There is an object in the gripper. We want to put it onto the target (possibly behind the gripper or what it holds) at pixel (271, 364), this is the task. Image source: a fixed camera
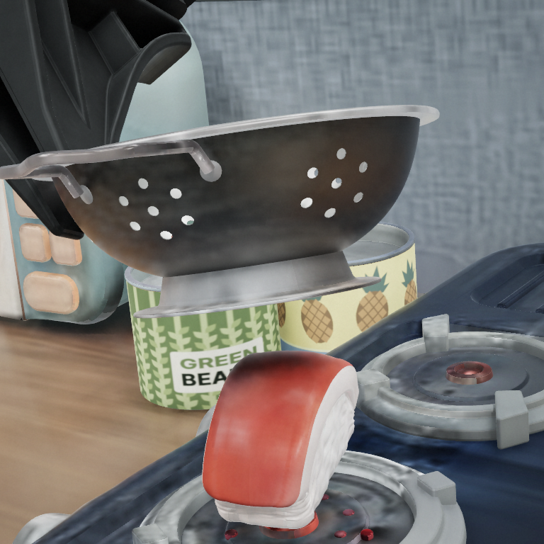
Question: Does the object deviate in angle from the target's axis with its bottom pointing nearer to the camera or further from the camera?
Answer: Nearer
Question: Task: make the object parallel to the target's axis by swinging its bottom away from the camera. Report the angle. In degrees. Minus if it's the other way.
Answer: +16
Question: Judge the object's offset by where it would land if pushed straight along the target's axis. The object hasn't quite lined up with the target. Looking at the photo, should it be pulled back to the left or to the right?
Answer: It should be pulled back to the right.
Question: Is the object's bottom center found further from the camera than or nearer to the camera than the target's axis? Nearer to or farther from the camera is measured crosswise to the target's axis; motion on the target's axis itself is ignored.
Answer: Nearer
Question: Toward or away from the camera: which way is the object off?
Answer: Toward the camera
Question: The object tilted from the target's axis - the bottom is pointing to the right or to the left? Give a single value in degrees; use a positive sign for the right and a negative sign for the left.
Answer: +3
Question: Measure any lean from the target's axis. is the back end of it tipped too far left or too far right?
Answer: left
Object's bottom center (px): [257, 299]
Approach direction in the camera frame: [0.09, 0.95, 0.31]
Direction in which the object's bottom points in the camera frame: [0.15, 0.99, 0.03]
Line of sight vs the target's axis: 68°
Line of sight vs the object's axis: 87°
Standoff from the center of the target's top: 20.1 mm
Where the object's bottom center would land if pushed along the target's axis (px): [265, 376]
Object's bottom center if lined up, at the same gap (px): [263, 289]
